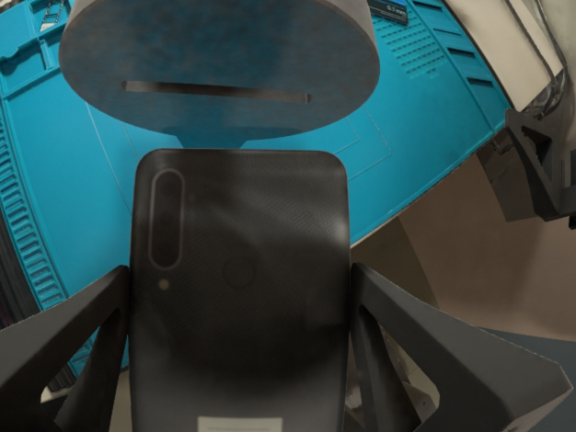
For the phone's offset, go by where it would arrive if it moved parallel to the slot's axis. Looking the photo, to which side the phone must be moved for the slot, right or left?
Left
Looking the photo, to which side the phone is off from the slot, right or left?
Right
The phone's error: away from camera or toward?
Toward the camera.
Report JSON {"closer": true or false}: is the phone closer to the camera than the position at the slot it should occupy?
{"closer": true}
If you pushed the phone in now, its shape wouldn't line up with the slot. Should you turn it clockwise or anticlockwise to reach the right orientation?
Turn it clockwise.
